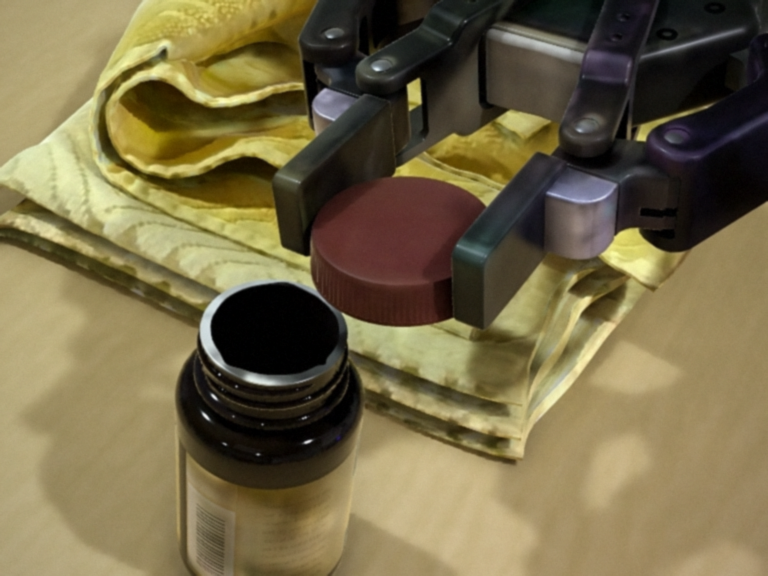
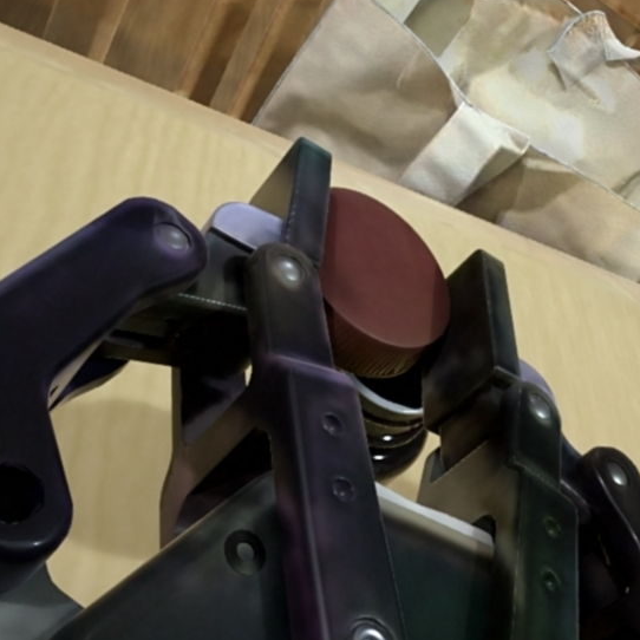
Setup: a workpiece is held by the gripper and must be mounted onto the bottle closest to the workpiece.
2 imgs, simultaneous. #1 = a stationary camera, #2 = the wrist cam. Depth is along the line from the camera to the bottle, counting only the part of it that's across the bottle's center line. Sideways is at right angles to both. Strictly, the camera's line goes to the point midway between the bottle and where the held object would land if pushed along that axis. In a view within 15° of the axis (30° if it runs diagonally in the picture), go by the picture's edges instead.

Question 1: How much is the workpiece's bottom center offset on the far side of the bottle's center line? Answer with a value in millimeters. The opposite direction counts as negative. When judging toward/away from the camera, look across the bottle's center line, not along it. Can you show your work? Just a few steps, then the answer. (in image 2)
Image 2: bottom at (346, 291), bottle at (393, 351)
Image 1: bottom at (404, 266), bottle at (274, 329)
Let g be the gap along the axis, d the offset away from image 2's camera, and s the offset to the right in image 2
s ≈ -17.1 mm
In image 2 it looks 2.8 mm out along the axis: 0.73 g + 0.68 d + 0.04 s = 2.8
In image 1 it looks 15.6 mm out along the axis: 0.7 g - 0.36 d + 0.61 s = 15.6
Solving: g = 25.7 mm, d = -22.4 mm
Final answer: -22.4
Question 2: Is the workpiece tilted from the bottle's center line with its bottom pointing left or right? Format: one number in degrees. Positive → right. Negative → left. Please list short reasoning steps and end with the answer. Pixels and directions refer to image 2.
Bottom at (346, 291)
10 mm back along its center line: (374, 265)
If it were straight, that would be at (368, 262)
The difference has a component of 6.1 px right
At about 4.86 px/mm, that's 6.1 / 4.86 = 1.3 mm
Its back end leans asin(1.3 / 10) = 7° that way, so its bottom points left
Final answer: -7
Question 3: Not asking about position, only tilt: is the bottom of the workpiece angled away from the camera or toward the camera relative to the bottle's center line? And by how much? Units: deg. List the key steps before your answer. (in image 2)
If it were straight, the workpiece would be seen about 48° from end-on
It's seen about 52° from end-on
Its back end leans 52 - 48 = 4° away from the camera, so its bottom points toward the camera
Final answer: 4 degrees toward
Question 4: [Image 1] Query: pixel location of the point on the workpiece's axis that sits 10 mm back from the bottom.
(403, 229)
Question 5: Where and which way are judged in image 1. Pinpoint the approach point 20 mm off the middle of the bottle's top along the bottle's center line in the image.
(278, 266)
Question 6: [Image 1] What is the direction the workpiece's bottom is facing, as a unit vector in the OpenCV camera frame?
[0.02, 0.77, 0.63]
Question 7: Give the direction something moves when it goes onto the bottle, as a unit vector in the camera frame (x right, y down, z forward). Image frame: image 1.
[-0.10, 0.72, 0.68]
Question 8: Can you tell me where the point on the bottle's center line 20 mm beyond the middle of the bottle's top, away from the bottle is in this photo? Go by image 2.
(434, 304)
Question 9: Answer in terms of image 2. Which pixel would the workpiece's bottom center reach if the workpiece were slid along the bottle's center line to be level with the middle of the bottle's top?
(296, 357)
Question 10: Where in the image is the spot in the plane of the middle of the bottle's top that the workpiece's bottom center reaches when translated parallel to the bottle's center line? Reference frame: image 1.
(392, 345)
